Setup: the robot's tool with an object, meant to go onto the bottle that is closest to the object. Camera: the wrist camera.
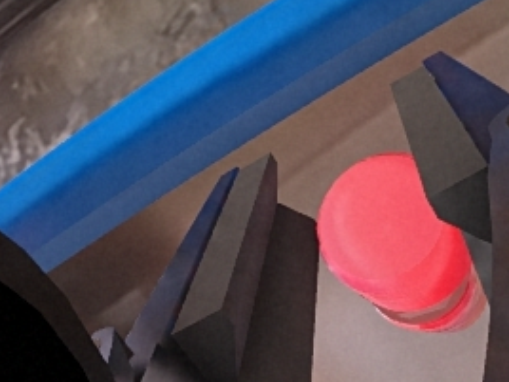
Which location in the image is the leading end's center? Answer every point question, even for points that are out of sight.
(409, 245)
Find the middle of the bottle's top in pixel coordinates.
(402, 260)
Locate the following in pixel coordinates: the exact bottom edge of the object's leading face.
(407, 312)
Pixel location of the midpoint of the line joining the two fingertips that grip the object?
(354, 159)
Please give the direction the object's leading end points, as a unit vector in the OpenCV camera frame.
[0.33, 0.37, 0.87]
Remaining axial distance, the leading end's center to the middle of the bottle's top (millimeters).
Can't tell exactly from nearly end-on: roughly 0 to 7 mm. A look from the side would help.
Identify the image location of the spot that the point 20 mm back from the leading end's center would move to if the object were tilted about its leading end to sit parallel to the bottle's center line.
(392, 230)
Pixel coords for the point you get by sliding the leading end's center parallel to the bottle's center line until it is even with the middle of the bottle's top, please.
(412, 247)
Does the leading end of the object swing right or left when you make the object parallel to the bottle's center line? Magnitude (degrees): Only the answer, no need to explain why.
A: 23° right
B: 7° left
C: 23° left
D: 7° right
B
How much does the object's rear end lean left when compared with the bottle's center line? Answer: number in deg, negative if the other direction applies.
7
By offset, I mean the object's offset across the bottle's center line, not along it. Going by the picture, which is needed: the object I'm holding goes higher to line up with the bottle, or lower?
lower
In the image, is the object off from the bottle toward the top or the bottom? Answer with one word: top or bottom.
top
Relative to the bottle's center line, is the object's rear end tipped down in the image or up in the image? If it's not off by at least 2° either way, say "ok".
up
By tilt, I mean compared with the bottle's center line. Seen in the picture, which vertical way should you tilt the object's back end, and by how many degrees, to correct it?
Down, 9°
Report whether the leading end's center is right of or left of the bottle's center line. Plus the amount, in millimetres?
right, 2.3 mm
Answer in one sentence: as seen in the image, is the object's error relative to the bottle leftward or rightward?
Its error is rightward.
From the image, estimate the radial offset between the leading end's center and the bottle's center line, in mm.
3.6 mm
